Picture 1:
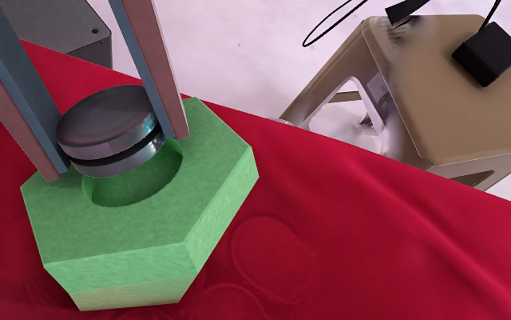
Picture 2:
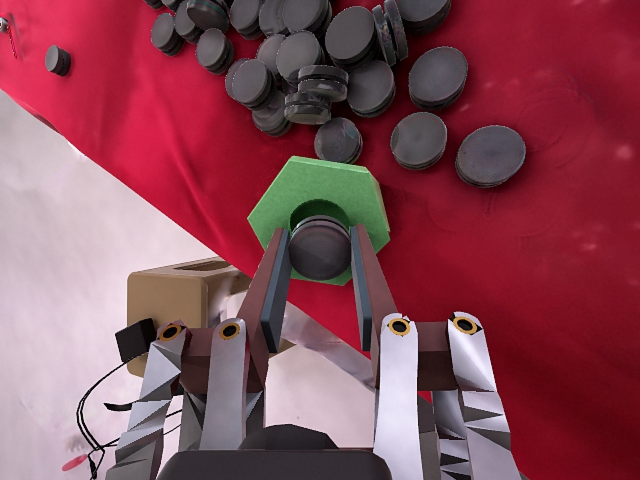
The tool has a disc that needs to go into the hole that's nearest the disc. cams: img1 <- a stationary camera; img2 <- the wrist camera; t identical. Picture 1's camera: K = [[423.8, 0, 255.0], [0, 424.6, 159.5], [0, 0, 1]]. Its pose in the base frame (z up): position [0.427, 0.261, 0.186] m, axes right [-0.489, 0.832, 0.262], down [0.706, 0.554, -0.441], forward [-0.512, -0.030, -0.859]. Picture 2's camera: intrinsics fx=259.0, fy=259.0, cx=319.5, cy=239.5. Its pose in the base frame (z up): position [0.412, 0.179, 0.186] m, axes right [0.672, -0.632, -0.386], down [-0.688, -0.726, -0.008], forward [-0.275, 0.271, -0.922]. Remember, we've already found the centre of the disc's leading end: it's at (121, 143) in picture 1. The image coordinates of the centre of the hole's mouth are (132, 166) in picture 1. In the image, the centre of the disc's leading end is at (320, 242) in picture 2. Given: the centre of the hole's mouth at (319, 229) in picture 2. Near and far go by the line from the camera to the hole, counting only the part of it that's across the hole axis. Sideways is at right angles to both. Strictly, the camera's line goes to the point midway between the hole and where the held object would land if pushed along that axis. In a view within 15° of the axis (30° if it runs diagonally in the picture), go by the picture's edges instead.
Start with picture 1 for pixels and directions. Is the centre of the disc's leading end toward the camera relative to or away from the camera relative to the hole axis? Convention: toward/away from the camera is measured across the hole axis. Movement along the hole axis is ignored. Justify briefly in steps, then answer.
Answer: Picture 1: leading end at (121, 143), hole at (132, 166)
Picture 2: leading end at (320, 242), hole at (319, 229)
Let g be the gap along the axis, d the offset away from picture 1's camera, and s the offset to the right in picture 1
s ≈ 0.4 mm
In picture 1 it looks 8.5 mm out along the axis: 0.79 g + 0.61 d = 8.5
In picture 2 it looks 7.1 mm out along the axis: 0.39 g + 0.84 d + 0.39 s = 7.1
Solving: g = 6.8 mm, d = 5.1 mm
Answer: away
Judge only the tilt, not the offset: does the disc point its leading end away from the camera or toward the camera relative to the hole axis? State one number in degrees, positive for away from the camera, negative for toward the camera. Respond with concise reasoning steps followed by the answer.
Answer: Leading end at (121, 143)
10 mm back along its center line: (108, 120)
If it were straight, that would be at (109, 120)
The difference has a component of 0.6 px away from the camera
At about 1.65 px/mm, that's 0.6 / 1.65 = 0.4 mm
Its tail end leans asin(0.4 / 10) = 2° that way, so its leading end points toward the camera
Answer: -2
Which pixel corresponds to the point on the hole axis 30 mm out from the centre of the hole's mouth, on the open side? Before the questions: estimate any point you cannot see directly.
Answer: (93, 94)
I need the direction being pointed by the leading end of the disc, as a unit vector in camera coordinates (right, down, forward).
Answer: [0.20, 0.73, 0.65]
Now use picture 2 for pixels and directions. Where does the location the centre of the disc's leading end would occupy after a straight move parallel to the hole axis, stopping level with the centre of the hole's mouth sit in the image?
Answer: (321, 237)
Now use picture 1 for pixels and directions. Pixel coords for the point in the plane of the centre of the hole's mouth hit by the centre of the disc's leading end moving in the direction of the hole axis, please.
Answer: (129, 157)
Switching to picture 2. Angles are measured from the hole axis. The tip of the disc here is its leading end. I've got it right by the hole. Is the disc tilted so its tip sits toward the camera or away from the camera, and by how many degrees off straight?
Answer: Tip toward the camera, 2°
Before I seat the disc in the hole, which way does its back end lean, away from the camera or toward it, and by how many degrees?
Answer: Away from the camera, by 2 degrees.
